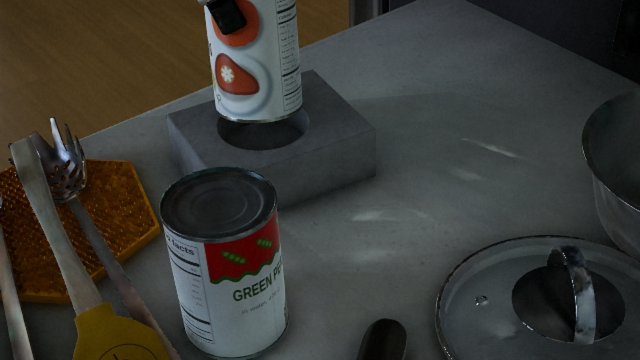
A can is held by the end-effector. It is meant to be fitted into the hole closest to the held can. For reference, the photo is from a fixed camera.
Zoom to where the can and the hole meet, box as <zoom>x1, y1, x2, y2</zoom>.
<zoom>110, 0, 330, 220</zoom>
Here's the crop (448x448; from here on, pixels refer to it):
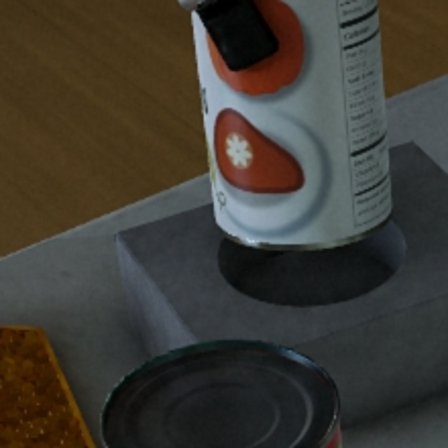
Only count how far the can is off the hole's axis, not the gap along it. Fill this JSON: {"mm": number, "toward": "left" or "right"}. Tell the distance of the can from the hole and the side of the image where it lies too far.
{"mm": 2, "toward": "left"}
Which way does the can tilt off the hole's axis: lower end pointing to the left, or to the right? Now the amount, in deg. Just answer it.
Left, 1 degree
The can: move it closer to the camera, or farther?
Closer
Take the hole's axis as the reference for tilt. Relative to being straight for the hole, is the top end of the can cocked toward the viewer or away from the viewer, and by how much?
Away from the viewer, 11°
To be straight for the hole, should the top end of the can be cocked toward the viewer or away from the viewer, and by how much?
Toward the viewer, 11°
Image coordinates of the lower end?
[304, 218]
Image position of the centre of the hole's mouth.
[311, 250]
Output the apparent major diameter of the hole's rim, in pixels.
188 px
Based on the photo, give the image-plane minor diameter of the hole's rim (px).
106 px
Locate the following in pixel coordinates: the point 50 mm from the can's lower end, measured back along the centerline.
[294, 102]
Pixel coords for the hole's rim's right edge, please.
[406, 241]
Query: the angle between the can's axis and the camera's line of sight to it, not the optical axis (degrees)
68 degrees
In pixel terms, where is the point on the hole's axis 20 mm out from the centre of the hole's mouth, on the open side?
[307, 210]
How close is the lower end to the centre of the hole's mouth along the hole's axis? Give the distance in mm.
11 mm
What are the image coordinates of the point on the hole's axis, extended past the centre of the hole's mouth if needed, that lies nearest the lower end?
[309, 229]
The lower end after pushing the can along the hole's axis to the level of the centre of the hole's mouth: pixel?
[306, 239]
